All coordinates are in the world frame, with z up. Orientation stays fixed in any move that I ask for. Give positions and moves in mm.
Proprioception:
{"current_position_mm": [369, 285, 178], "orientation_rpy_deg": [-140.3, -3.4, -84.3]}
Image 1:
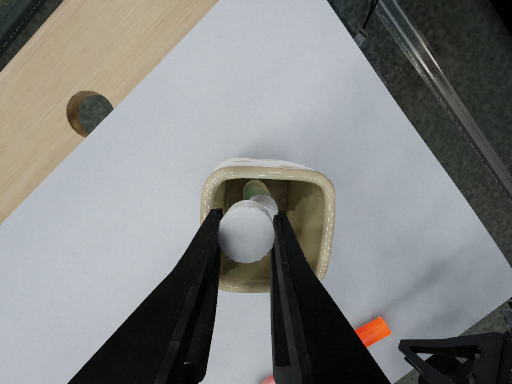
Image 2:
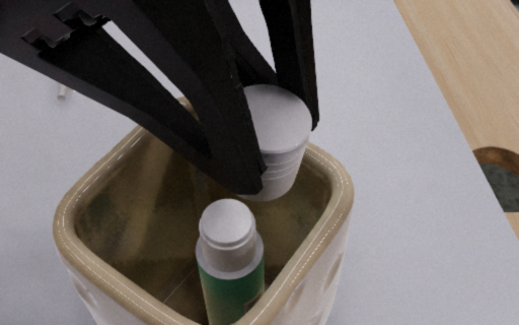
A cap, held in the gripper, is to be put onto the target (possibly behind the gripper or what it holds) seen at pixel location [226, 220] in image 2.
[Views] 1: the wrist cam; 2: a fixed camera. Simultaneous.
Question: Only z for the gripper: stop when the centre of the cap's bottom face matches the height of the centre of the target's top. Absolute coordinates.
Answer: [369, 285, 158]
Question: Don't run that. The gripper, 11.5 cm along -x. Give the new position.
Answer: [254, 285, 178]
